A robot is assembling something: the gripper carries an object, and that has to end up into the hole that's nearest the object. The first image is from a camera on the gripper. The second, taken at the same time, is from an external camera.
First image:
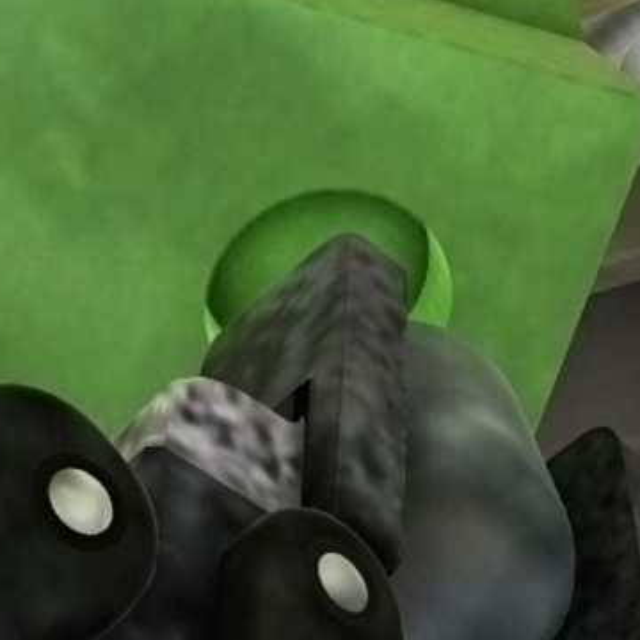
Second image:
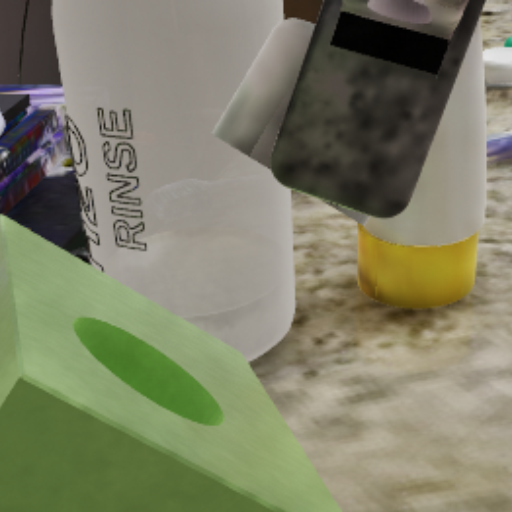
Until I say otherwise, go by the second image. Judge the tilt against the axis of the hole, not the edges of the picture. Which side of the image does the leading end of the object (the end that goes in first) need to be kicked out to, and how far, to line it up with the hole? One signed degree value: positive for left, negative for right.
3°
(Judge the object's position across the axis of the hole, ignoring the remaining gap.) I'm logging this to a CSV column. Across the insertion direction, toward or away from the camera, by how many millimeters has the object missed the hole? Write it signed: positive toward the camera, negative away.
-2.8
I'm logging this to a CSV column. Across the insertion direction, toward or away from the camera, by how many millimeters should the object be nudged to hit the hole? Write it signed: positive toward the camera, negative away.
2.8
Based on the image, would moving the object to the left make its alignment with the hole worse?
No
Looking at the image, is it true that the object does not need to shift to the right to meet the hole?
Yes
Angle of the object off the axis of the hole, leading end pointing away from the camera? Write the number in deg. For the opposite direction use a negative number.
-2
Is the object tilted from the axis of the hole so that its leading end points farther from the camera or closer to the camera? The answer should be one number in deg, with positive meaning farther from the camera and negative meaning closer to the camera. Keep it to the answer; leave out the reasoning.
-2
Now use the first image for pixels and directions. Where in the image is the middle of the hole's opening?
(330, 304)
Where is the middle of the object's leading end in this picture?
(375, 454)
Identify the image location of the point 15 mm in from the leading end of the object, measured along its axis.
(395, 546)
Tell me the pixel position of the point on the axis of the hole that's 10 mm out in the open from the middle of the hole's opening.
(342, 339)
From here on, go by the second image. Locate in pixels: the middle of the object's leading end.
(287, 179)
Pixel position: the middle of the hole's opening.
(149, 369)
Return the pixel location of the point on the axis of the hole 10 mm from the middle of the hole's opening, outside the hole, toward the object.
(180, 324)
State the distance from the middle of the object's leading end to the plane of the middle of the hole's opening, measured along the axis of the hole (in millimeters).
41.0
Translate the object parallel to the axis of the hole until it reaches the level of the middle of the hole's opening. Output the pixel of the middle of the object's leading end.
(157, 370)
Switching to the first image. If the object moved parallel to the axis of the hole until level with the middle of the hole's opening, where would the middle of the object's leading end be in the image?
(319, 286)
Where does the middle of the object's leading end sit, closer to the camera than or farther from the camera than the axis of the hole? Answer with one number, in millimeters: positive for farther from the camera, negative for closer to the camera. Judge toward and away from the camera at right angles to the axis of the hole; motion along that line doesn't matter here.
-3.0
